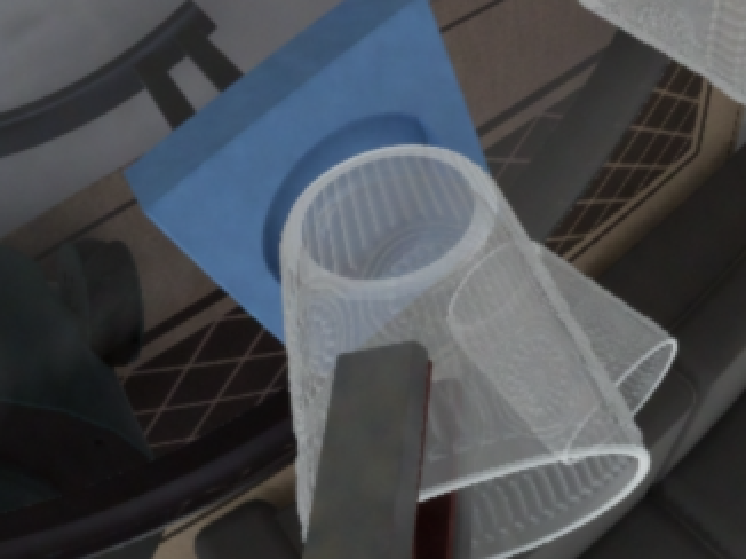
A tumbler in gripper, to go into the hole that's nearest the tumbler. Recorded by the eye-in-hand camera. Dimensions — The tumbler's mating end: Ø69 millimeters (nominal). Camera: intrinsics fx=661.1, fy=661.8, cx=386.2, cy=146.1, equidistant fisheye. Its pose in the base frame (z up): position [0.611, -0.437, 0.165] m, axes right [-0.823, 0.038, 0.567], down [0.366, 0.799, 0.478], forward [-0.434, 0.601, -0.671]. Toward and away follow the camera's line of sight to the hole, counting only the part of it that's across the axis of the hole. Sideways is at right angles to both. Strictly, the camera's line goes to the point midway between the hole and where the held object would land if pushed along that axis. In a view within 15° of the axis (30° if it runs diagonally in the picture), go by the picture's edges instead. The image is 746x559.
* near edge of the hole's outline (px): (303, 155)
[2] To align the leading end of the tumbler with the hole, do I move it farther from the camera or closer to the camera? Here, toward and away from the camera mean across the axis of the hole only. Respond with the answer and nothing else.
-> farther
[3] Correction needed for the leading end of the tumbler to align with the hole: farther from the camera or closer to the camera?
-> farther
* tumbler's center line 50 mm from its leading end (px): (433, 361)
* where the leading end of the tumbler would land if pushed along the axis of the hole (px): (353, 188)
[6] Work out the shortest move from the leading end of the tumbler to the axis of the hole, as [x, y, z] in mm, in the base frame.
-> [-1.9, 11.2, 0.0]
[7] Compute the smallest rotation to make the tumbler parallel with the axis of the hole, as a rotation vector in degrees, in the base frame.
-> [4, -22, 0]
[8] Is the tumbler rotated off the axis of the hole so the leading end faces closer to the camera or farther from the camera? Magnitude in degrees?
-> farther, 8°
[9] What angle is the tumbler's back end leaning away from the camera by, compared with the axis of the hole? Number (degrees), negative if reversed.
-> -8
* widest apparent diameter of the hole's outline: 219 px
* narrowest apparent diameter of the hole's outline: 142 px
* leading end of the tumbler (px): (389, 223)
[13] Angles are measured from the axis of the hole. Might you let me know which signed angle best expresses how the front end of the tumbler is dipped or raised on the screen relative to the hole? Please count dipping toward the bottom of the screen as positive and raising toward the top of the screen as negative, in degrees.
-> -21°
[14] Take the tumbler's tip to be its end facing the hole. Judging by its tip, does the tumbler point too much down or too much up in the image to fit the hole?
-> up
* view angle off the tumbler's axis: 48°
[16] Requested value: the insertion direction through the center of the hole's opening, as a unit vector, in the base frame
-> [0.00, 0.00, -1.00]
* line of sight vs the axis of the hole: 50°
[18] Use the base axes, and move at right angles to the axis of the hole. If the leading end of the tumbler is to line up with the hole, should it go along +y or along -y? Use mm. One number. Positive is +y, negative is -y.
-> 11.2
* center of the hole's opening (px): (361, 211)
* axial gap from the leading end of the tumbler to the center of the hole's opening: 20.5 mm
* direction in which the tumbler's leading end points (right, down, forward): [-0.22, -0.63, 0.74]
